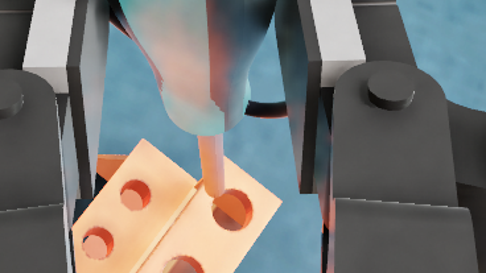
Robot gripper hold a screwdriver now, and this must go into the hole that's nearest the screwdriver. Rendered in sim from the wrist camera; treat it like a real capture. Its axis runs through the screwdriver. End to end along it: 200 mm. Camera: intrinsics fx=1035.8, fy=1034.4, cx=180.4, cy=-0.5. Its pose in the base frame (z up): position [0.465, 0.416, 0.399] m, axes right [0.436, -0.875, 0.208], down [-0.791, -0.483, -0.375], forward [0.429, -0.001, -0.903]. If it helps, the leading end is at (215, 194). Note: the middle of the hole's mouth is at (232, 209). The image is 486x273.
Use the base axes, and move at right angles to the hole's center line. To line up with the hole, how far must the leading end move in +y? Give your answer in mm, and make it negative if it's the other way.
-8.0
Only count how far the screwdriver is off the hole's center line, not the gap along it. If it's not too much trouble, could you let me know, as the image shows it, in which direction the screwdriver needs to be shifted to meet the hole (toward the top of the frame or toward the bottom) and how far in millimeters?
Toward the bottom of the frame, 1.9 mm
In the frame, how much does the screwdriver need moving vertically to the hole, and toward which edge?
1.9 mm, toward the bottom edge
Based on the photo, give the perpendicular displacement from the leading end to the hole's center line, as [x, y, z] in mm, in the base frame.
[1.9, -8.0, 0.0]
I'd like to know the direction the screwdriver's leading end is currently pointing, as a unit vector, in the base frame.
[0.11, -0.23, -0.97]
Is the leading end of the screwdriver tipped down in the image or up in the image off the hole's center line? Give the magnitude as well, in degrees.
1 deg down
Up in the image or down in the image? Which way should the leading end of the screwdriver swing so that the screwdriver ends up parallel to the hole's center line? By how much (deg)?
1 deg up
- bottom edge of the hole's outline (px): (232, 230)
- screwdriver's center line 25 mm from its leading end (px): (213, 173)
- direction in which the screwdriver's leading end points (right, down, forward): [0.05, 0.39, 0.92]
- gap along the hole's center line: 11.4 mm
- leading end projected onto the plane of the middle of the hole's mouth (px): (206, 202)
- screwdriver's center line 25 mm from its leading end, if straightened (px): (237, 175)
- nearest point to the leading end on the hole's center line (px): (242, 202)
